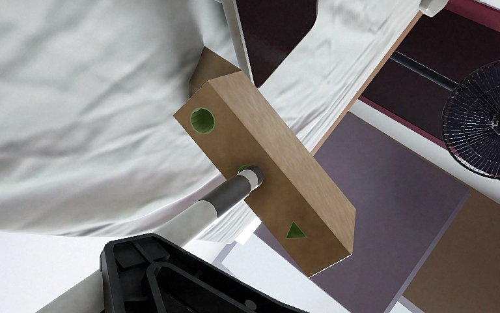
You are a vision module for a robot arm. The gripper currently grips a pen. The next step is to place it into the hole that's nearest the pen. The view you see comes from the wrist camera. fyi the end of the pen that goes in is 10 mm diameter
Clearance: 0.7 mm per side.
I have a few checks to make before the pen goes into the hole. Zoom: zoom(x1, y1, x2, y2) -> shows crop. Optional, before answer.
zoom(190, 120, 290, 220)
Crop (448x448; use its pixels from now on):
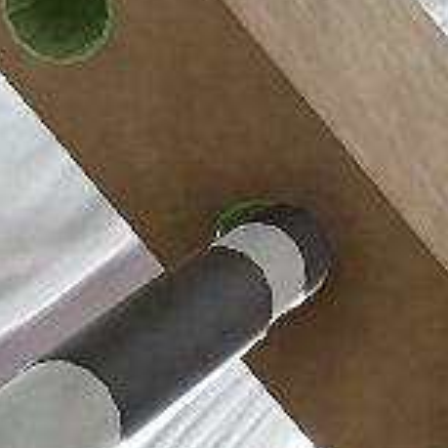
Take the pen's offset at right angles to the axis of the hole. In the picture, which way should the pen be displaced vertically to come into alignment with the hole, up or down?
Down
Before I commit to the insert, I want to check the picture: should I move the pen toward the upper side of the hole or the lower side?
Move it toward the lower side in the picture.
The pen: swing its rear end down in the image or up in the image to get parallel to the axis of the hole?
Down
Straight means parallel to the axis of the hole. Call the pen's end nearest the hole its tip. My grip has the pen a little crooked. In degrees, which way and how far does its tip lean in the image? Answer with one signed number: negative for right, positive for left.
-3°
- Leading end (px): [286, 248]
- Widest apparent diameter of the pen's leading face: 100 px
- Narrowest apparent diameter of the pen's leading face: 89 px
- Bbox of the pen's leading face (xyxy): [241, 200, 333, 295]
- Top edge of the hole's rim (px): [266, 204]
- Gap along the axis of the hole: 2.8 mm
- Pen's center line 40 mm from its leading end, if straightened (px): [135, 432]
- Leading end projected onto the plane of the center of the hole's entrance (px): [295, 238]
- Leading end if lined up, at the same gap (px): [258, 266]
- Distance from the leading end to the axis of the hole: 3.8 mm
